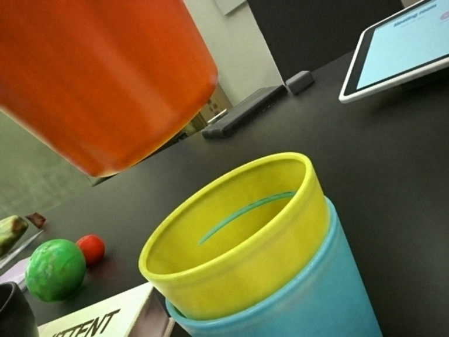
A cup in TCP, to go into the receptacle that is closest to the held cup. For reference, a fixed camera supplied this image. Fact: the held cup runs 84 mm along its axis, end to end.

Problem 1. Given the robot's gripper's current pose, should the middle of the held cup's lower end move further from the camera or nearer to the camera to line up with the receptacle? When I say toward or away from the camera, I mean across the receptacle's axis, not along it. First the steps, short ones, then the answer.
Bottom at [159, 127], receptacle at [221, 206]
Gap along the axis ≈ 39.2 mm
Pushed straight in, it lands at [217, 215]
Its miss has a component of 5.9 px nearer to the camera
Scale that way ≈ 0.88 px/mm
Offset = 5.9 / 0.88 = 6.7 mm
Answer: further
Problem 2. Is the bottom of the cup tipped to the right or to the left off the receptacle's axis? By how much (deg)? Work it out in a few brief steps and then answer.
Bottom at [159, 127]
30 mm back along its center line: [98, 55]
If it were straight, that would be at [108, 50]
The difference has a component of 10.3 px to the left
At about 3.11 px/mm, that's 10.3 / 3.11 = 3.3 mm
Its upper end leans asin(3.3 / 30) = 6° that way, so its bottom points to the right
Answer: 6° right
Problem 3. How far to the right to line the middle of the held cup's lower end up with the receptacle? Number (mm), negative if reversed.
3.1
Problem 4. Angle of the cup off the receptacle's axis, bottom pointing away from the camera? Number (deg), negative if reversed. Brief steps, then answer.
Bottom at [159, 127]
30 mm back along its center line: [98, 55]
If it were straight, that would be at [108, 50]
The difference has a component of 2.5 px nearer to the camera
At about 0.59 px/mm, that's 2.5 / 0.59 = 4.2 mm
Its upper end leans asin(4.2 / 30) = 8° that way, so its bottom points further from the camera
Answer: 8
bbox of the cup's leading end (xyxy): [101, 81, 219, 180]
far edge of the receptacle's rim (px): [206, 186]
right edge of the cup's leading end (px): [216, 81]
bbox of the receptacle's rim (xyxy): [142, 154, 306, 274]
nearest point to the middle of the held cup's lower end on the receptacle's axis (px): [165, 122]
